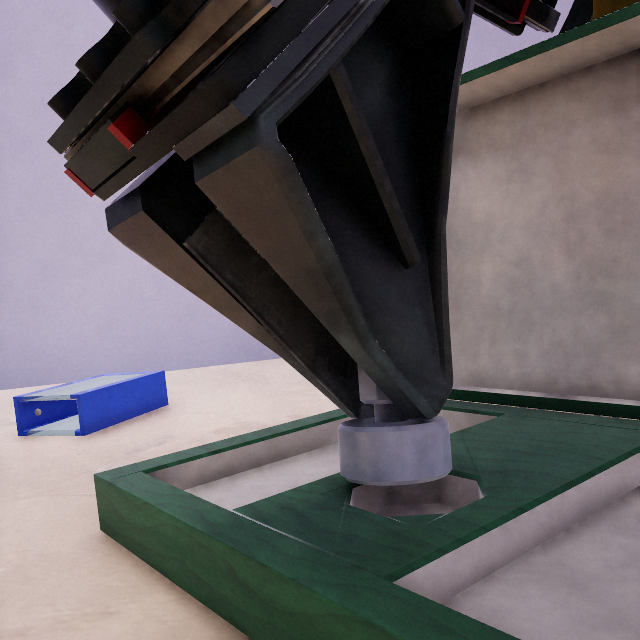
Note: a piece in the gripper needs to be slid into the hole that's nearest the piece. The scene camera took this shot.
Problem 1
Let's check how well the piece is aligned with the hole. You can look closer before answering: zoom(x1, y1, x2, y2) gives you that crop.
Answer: zoom(250, 290, 580, 620)
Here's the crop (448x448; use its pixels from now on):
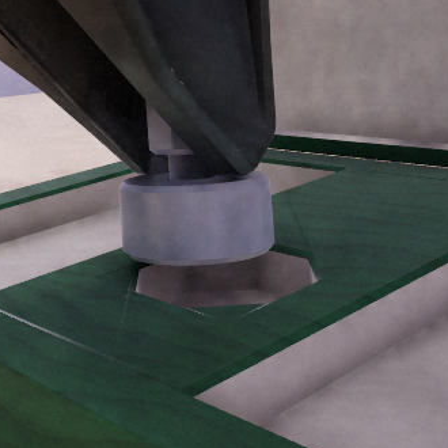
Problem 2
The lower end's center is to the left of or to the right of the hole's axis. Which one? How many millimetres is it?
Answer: left, 3.8 mm
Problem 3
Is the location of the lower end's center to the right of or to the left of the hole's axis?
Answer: left
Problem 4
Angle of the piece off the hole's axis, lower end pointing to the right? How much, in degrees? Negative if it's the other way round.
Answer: -1
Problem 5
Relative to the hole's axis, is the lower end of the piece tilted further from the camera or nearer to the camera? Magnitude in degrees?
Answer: nearer, 7 deg
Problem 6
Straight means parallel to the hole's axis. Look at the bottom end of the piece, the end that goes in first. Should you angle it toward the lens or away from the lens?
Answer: away
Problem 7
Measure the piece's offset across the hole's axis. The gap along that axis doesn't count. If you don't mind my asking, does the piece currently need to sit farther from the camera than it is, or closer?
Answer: closer
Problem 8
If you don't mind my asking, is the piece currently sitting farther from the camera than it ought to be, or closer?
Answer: farther
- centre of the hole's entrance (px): (223, 270)
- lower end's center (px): (198, 250)
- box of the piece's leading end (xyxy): [123, 236, 274, 267]
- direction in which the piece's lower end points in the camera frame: [0.07, 1.00, -0.06]
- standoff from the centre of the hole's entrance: 2.2 mm
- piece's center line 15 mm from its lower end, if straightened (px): (190, 164)
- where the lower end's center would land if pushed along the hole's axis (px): (199, 263)
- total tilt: 7 deg
